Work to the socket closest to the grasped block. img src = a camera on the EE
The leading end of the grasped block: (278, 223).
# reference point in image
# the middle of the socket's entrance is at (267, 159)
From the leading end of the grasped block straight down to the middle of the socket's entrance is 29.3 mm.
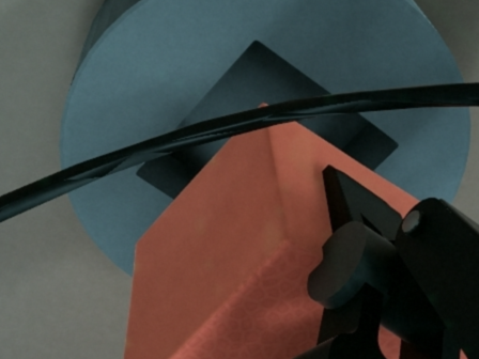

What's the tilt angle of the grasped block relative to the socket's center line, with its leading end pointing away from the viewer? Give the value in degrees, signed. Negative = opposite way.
-1

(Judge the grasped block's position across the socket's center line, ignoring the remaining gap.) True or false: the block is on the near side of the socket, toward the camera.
False

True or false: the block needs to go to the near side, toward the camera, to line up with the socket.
True

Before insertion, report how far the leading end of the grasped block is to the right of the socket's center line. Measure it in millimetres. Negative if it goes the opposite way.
0

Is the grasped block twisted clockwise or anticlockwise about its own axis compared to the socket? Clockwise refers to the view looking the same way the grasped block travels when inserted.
Anticlockwise

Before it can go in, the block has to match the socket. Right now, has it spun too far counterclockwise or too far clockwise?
counterclockwise

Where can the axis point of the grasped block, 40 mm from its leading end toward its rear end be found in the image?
(296, 322)

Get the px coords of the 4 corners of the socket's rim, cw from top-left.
(257, 35), (400, 144), (276, 264), (134, 174)

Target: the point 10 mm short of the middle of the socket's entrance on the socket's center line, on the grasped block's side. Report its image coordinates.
(270, 176)

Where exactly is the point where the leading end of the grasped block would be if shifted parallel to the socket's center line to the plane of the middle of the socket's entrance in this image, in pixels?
(269, 170)
